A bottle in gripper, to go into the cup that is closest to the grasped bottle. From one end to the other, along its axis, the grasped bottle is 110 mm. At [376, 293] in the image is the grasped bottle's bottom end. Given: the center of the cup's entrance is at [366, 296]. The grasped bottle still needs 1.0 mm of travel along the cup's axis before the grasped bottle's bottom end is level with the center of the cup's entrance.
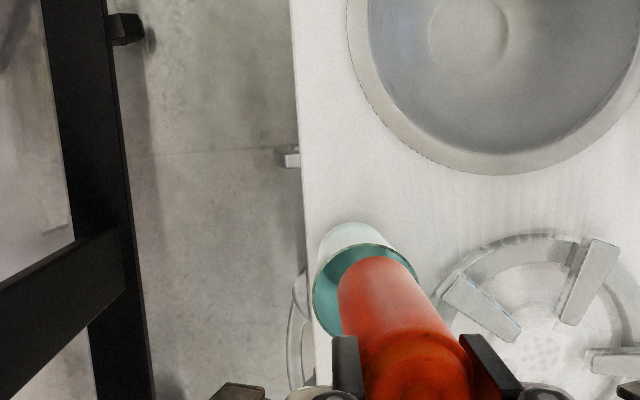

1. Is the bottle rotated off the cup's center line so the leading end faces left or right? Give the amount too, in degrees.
0°

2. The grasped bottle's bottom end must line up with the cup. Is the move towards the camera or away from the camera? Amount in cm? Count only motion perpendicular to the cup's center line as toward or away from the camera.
0.00 cm
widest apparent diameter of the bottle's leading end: 79 px
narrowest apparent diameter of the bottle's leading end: 75 px
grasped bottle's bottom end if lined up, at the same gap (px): [366, 297]
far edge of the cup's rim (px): [382, 342]
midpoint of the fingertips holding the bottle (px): [405, 363]

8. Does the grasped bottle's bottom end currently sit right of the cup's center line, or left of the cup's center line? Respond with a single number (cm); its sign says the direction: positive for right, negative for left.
0.45

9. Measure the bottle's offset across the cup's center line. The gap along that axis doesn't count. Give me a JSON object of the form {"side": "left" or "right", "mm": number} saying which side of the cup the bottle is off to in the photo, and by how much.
{"side": "right", "mm": 4.5}
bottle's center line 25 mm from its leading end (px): [384, 314]
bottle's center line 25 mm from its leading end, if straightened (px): [384, 315]
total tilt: 1°
